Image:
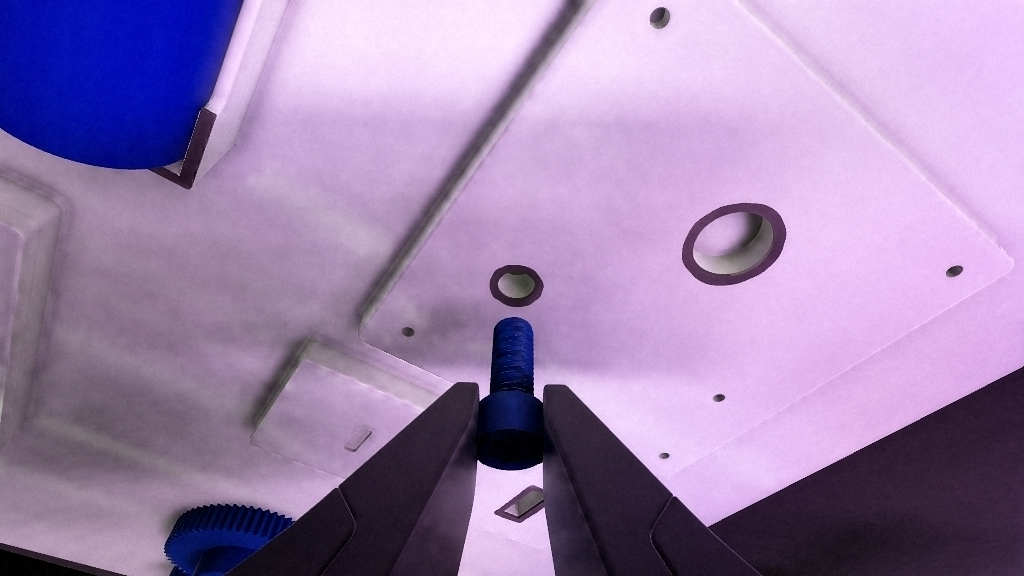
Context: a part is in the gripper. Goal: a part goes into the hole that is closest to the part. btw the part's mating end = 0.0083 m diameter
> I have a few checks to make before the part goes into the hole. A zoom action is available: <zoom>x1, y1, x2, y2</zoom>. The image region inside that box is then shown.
<zoom>380, 160, 700, 480</zoom>
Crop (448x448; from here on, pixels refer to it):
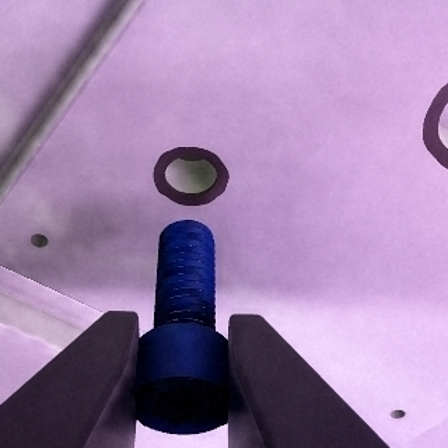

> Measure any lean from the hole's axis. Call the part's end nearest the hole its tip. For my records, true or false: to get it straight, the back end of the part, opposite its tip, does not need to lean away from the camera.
True

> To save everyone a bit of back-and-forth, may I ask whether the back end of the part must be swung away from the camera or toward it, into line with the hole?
Toward

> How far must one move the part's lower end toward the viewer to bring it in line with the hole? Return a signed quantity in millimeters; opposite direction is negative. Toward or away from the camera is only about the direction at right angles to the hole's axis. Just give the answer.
-2.6

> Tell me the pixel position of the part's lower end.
[187, 239]

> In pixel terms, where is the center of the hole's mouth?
[190, 177]

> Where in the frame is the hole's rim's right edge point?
[217, 178]

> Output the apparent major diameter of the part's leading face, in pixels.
56

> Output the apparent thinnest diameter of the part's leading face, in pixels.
39

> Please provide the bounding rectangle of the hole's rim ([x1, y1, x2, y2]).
[164, 156, 216, 196]

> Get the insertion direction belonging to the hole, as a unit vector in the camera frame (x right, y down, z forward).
[0.03, -0.63, 0.77]

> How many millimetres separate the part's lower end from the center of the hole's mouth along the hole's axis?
17.9 mm

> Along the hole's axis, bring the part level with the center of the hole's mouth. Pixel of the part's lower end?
[190, 164]

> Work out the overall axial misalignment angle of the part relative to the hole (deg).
2
